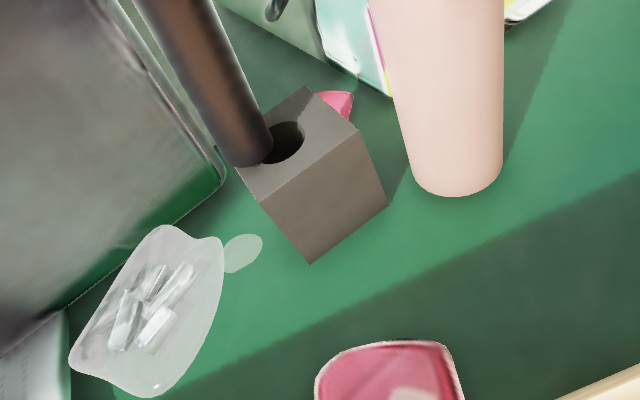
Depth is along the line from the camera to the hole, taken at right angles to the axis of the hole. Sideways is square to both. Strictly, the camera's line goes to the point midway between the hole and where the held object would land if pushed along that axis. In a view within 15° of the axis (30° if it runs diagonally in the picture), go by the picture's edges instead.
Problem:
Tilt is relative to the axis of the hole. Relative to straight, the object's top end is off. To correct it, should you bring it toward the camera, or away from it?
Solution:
toward

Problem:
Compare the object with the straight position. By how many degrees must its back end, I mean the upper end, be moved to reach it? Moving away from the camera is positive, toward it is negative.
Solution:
-2°

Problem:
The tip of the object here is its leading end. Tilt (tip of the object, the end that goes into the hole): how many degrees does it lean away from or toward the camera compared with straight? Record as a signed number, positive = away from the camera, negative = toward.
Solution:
-2°

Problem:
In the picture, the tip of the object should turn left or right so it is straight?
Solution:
right

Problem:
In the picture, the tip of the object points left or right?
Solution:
left

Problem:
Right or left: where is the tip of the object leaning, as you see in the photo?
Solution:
left

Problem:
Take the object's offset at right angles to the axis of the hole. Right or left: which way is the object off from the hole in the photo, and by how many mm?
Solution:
Left, 10.4 mm

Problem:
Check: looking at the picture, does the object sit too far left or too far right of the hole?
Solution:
Too far left
